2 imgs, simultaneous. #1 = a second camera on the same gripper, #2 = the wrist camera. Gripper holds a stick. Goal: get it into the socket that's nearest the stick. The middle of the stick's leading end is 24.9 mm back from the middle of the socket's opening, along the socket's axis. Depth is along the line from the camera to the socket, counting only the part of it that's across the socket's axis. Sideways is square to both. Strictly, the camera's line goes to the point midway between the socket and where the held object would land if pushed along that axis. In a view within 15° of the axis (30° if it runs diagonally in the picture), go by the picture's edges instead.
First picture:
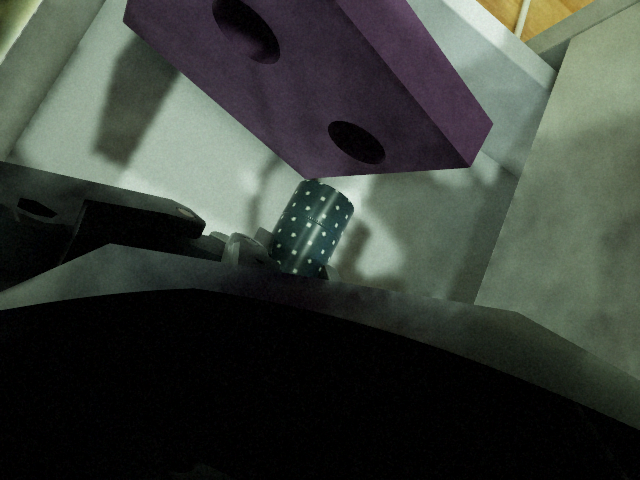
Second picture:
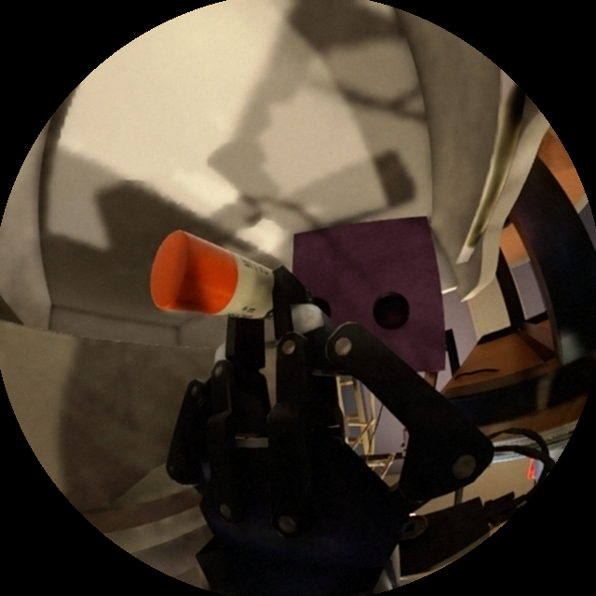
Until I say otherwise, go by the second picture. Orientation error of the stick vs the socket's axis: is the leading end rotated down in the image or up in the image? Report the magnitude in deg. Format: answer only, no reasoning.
up, 5.4 degrees

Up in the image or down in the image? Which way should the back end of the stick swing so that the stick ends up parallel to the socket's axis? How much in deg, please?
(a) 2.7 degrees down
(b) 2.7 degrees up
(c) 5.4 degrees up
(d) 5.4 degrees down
c

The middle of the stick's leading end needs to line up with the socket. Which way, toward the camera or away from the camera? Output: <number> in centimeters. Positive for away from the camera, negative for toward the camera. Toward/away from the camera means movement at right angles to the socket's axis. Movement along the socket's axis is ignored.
-0.50

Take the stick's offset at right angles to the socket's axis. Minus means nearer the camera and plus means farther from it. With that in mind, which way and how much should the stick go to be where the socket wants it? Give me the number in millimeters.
-5.0 mm
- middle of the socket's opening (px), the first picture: (356, 143)
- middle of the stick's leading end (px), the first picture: (326, 197)
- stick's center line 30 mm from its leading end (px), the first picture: (294, 260)
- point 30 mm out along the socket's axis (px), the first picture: (319, 202)
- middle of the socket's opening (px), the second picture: (313, 314)
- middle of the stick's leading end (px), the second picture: (296, 302)
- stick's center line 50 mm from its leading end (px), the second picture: (248, 290)
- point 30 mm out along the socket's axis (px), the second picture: (297, 306)
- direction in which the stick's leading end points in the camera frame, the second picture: [0.44, 0.13, 0.89]
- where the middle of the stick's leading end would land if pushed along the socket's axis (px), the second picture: (309, 308)
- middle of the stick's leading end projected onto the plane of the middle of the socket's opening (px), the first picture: (355, 150)
